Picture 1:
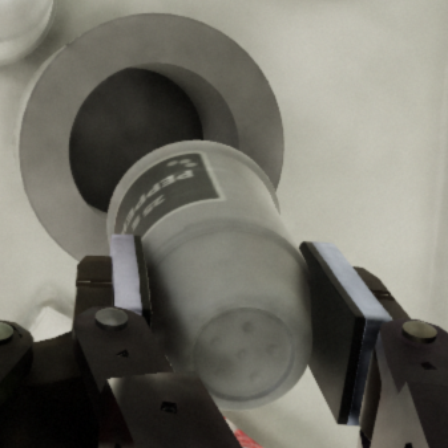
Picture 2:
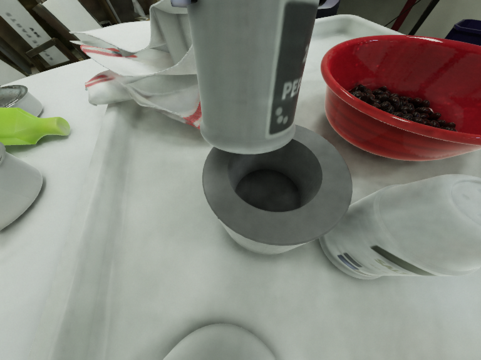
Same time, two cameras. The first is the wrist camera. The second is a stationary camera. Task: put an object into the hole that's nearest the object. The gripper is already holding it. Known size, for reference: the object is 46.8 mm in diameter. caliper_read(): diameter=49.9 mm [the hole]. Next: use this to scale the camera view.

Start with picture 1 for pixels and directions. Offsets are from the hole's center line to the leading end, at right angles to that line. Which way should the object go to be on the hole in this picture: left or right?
left
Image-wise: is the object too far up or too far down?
Too far down
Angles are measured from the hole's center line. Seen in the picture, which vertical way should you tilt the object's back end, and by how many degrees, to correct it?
Up, 10.4°
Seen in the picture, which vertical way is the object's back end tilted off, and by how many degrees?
Down, 10.4°
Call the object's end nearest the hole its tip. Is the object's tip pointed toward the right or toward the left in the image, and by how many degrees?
Toward the right, 7.5°
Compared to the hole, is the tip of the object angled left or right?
Right.
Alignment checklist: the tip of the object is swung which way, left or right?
right
